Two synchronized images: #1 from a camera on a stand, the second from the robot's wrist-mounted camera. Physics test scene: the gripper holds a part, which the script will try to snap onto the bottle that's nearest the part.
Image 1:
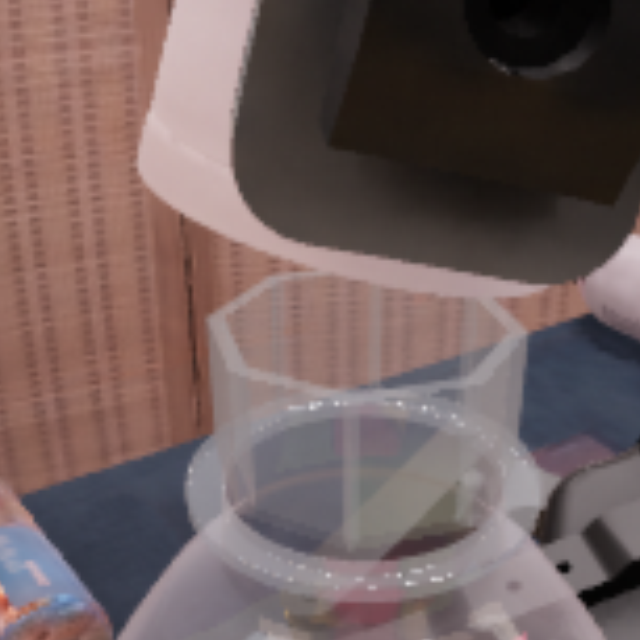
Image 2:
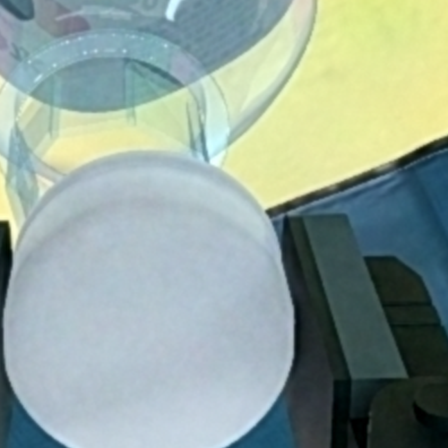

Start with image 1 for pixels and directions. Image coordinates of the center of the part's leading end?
(351, 204)
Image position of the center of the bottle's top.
(366, 322)
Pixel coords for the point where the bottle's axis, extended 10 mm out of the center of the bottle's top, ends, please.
(368, 207)
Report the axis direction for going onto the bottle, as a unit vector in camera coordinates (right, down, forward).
[-0.03, 0.87, 0.50]
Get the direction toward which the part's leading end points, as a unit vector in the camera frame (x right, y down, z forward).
[-0.28, 0.85, 0.44]
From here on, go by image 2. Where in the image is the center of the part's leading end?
(147, 275)
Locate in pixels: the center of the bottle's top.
(112, 204)
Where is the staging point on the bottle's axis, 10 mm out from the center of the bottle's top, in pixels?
(112, 255)
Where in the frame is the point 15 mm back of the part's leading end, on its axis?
(149, 336)
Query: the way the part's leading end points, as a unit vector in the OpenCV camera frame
[-0.05, -0.32, 0.95]
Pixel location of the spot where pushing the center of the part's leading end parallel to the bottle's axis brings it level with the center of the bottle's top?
(145, 215)
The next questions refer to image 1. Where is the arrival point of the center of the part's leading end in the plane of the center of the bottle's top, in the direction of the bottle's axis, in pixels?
(349, 345)
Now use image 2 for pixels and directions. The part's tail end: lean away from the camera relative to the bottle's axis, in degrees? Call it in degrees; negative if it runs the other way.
-14.4
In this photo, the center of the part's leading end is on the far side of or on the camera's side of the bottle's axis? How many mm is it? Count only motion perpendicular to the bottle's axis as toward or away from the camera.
far side, 1.8 mm
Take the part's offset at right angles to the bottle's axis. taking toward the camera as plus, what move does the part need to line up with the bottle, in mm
+1.8 mm
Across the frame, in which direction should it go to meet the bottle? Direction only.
left
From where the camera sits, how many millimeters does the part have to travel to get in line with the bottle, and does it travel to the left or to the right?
4.1 mm, to the left
